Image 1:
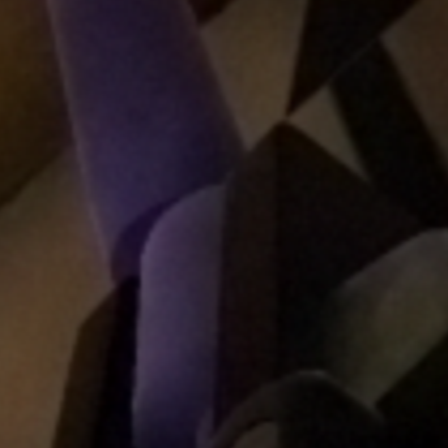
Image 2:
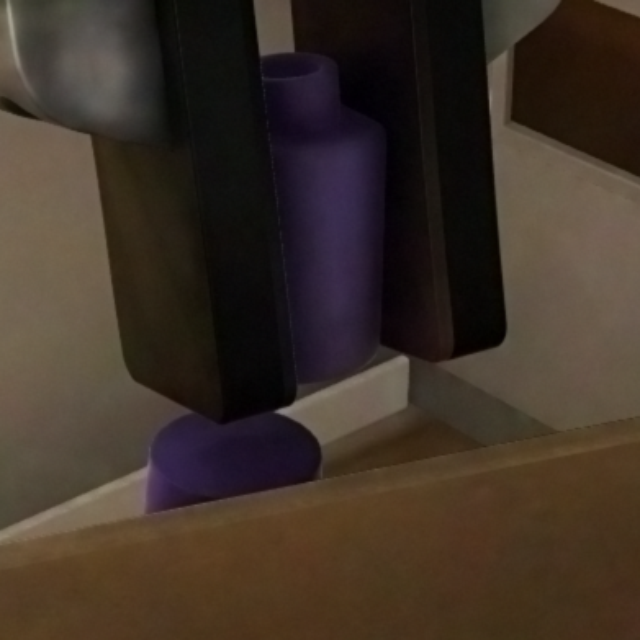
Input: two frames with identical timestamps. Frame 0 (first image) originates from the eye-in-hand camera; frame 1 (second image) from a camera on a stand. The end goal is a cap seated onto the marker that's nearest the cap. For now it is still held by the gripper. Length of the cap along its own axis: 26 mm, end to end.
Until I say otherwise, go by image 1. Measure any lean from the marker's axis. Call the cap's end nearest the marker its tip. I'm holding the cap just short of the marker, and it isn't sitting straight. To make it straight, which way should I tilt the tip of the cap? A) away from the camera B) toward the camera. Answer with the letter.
B
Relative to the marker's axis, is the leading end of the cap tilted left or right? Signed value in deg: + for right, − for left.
6
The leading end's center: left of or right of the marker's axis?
right
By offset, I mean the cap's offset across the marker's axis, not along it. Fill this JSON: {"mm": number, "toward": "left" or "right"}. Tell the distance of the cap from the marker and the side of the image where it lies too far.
{"mm": 3.7, "toward": "right"}
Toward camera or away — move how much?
5.9 mm away from the camera.
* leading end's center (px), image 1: (234, 256)
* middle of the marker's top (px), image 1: (192, 260)
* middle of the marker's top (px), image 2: (235, 450)
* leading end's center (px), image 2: (292, 352)
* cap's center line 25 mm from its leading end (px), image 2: (282, 78)
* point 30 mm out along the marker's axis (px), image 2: (247, 143)
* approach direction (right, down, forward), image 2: [0.02, 0.79, 0.61]
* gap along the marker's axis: 7.4 mm
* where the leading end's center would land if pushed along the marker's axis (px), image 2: (288, 421)
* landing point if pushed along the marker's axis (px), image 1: (218, 202)
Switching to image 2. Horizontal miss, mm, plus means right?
4.6 mm
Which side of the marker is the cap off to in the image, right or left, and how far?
Right, 4.6 mm
